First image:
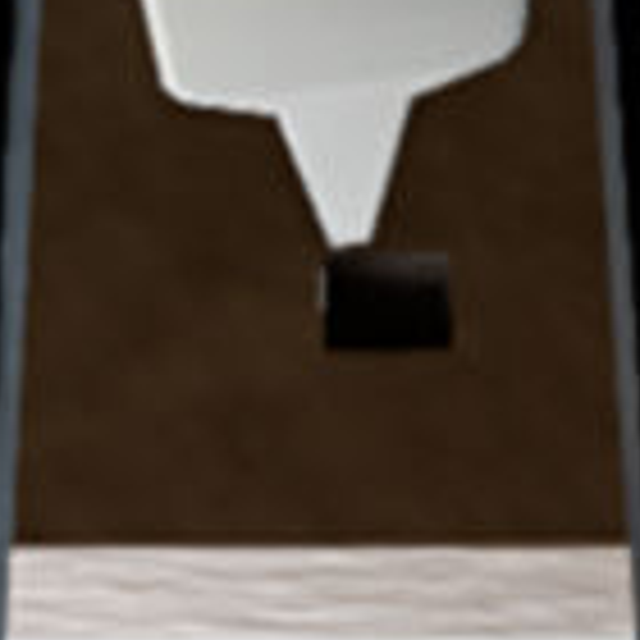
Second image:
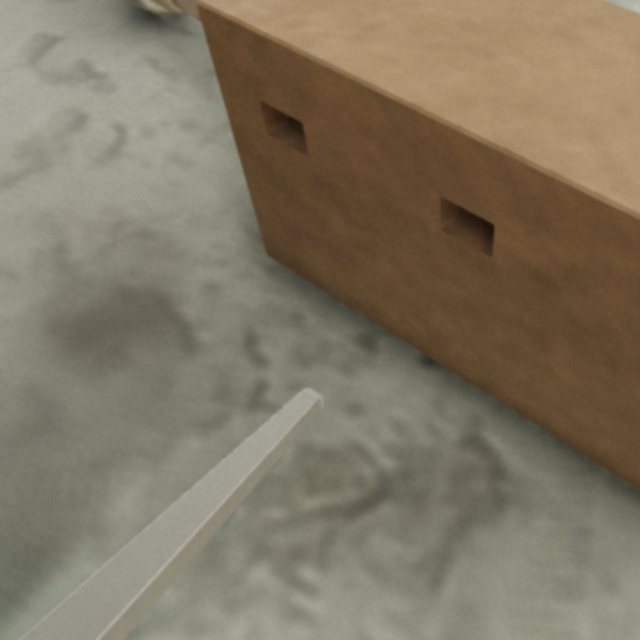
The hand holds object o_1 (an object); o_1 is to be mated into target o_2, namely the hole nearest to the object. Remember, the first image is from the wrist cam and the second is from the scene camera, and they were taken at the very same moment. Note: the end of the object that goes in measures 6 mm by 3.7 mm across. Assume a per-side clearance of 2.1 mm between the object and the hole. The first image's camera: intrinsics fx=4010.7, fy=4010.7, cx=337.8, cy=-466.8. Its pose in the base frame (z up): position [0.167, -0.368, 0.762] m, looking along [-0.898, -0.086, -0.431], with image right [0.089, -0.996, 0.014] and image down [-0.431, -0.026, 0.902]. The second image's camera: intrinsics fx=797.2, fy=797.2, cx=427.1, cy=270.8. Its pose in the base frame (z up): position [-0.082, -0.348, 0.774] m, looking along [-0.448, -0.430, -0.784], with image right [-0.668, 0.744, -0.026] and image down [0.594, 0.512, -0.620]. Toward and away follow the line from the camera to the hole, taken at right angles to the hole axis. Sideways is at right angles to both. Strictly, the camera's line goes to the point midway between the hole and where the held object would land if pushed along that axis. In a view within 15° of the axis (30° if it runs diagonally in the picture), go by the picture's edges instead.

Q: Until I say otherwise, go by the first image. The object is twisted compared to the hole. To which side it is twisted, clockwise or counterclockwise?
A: Counterclockwise

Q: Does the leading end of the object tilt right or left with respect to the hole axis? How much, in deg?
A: 0.8° right

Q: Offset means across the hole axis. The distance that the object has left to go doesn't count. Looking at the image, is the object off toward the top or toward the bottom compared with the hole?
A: It's off toward the bottom of the image.

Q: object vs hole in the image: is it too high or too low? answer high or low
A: low

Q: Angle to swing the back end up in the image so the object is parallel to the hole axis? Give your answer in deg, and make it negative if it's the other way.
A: 5.1
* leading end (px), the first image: (348, 228)
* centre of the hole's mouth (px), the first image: (387, 300)
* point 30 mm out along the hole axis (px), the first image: (392, 194)
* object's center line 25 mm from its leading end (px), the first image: (343, 156)
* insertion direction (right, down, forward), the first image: [0.00, 0.43, 0.90]
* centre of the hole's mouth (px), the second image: (466, 227)
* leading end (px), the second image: (316, 395)
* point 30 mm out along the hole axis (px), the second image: (341, 359)
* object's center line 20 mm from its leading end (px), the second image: (199, 514)
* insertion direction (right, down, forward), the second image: [0.60, -0.64, 0.48]
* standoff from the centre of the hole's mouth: 38.0 mm
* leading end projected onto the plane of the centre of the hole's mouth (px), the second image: (484, 215)
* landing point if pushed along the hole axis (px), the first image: (347, 360)

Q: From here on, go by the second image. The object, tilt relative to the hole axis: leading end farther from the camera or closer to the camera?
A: farther

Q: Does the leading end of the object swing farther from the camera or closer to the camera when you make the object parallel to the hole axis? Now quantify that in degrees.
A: 4.9° closer
